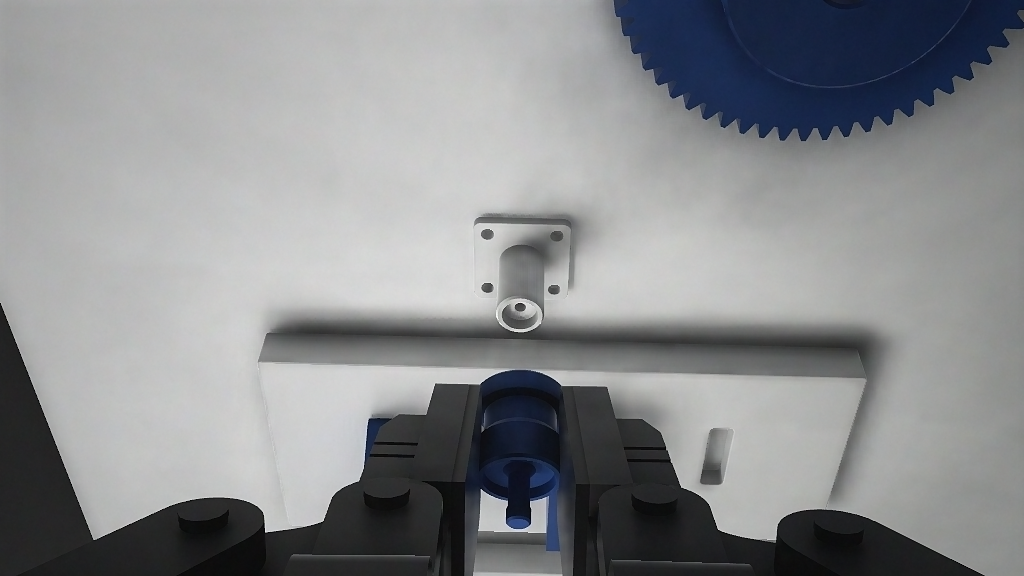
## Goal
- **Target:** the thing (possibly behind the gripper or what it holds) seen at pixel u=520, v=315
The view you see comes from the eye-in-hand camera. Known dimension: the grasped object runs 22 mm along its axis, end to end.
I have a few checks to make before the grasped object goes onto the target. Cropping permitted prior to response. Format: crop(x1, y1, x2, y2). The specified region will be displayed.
crop(310, 196, 690, 576)
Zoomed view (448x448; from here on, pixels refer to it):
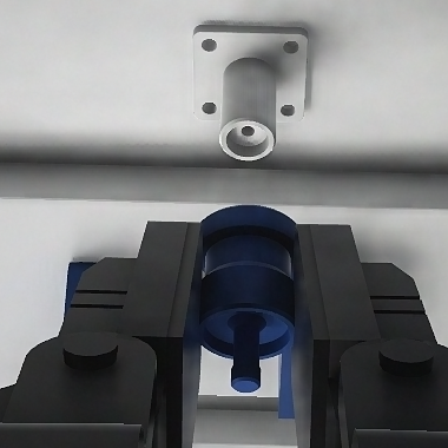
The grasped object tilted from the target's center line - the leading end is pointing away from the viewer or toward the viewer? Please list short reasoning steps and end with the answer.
Leading end at (248,235)
20 mm back along its center line: (246,368)
If it were straight, that would be at (245,354)
The difference has a component of 15.8 px away from the viewer
At about 5.25 px/mm, that's 15.8 / 5.25 = 3.0 mm
Its rear end leans asin(3.0 / 20) = 9° that way, so its leading end points toward the viewer
Answer: Toward
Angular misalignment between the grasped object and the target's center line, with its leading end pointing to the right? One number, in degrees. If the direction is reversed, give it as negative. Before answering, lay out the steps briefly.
Leading end at (248,235)
20 mm back along its center line: (246,368)
If it were straight, that would be at (245,354)
The difference has a component of 1.5 px to the right
At about 8.21 px/mm, that's 1.5 / 8.21 = 0.2 mm
Its rear end leans asin(0.2 / 20) = 1° that way, so its leading end points to the left
Answer: -1
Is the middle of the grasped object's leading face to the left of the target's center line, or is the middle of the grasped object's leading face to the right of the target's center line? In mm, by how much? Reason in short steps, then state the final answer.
Leading end at (248,235), target at (247,141)
Gap along the axis ≈ 19.2 mm
Pushed straight on, it lands at (251,141)
Its miss has a component of 3.4 px to the right
Scale that way ≈ 6.88 px/mm
Offset = 3.4 / 6.88 = 0.5 mm
Answer: Right, 0.5 mm
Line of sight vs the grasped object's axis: 54°
